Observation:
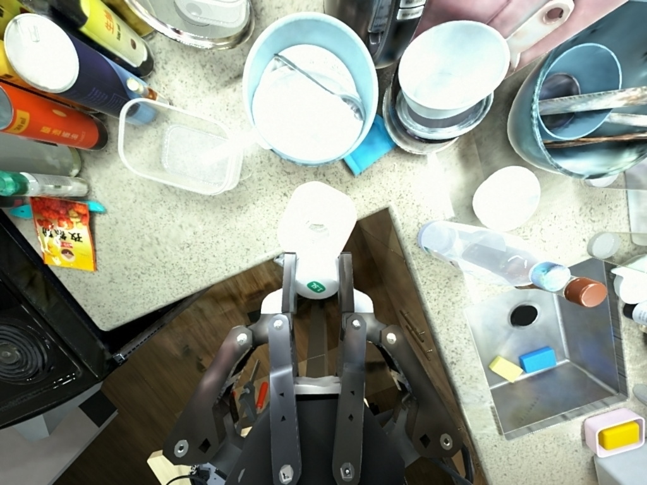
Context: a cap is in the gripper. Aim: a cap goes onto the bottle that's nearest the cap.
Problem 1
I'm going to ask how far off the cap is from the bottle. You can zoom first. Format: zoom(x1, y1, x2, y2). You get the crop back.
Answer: zoom(260, 210, 380, 330)
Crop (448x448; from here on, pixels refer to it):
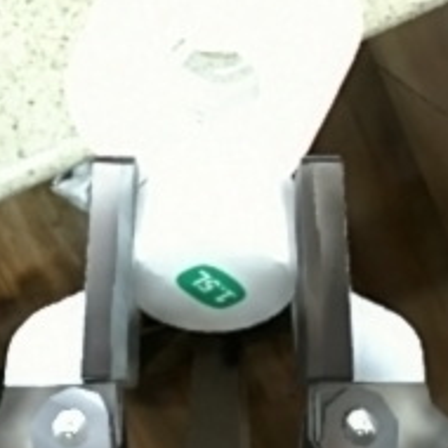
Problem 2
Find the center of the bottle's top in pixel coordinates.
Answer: [215, 95]
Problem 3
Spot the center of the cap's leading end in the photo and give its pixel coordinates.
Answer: [213, 194]
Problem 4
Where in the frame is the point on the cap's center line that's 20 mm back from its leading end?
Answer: [212, 280]
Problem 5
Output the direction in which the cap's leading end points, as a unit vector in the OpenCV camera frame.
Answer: [-0.02, -0.66, 0.75]
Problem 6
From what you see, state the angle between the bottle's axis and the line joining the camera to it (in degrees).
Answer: 11°
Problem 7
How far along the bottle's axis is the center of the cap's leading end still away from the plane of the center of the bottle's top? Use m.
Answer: Can't tell exactly from nearly end-on: roughly 0.0200 to 0.0370 m. A side view would help.
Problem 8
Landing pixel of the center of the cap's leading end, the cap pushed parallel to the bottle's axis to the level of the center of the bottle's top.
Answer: [214, 162]
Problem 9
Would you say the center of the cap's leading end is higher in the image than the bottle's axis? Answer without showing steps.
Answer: no
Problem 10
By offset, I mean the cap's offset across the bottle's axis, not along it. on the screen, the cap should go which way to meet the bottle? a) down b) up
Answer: b
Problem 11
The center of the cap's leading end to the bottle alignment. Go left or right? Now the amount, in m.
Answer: right, 0.0004 m
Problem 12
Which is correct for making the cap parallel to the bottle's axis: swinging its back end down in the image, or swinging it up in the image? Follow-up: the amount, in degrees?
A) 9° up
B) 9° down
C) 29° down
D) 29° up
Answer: D
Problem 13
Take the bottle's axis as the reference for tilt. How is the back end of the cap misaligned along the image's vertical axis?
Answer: Tilted down
